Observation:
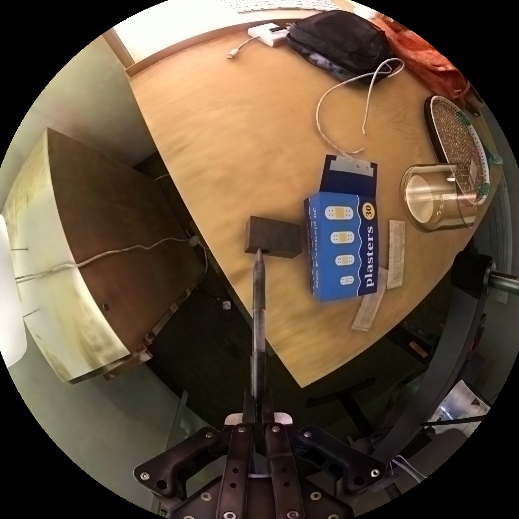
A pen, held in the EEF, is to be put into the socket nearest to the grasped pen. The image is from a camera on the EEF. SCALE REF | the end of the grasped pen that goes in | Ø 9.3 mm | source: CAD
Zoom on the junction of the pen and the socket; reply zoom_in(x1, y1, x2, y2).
zoom_in(220, 200, 320, 300)
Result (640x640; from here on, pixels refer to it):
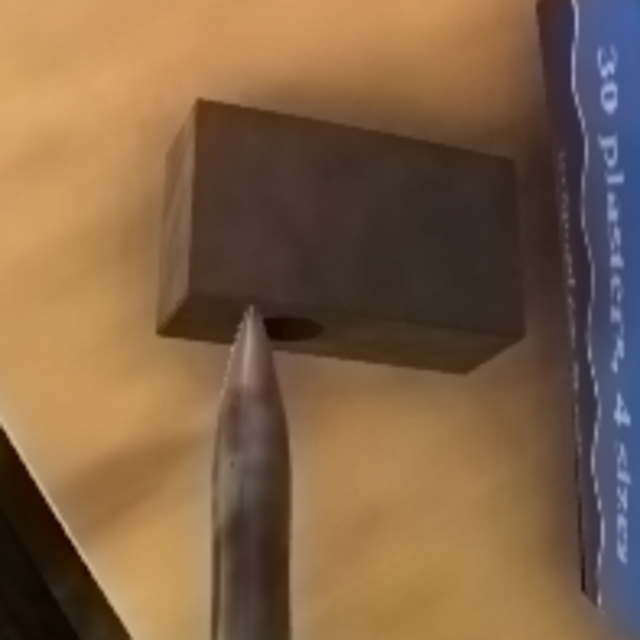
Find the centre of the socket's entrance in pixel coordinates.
(287, 329)
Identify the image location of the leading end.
(252, 307)
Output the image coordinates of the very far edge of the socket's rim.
(286, 341)
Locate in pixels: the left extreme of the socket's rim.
(250, 328)
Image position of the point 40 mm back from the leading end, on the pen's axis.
(250, 614)
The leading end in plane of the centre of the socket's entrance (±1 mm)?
Yes
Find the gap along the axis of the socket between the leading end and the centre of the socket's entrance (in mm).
1 mm
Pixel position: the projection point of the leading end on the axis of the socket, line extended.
(287, 332)
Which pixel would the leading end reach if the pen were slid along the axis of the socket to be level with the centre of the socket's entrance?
(252, 303)
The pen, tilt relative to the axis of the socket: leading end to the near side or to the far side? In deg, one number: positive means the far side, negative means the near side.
4
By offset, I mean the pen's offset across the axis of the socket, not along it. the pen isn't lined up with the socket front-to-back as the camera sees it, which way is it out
forward, toward the camera
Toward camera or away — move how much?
9 mm away from the camera.
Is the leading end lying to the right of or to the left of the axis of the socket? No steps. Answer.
Left
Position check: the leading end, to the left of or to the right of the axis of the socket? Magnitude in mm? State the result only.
Left, 5 mm
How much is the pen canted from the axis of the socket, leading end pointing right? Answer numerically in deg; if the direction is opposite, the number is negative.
-1
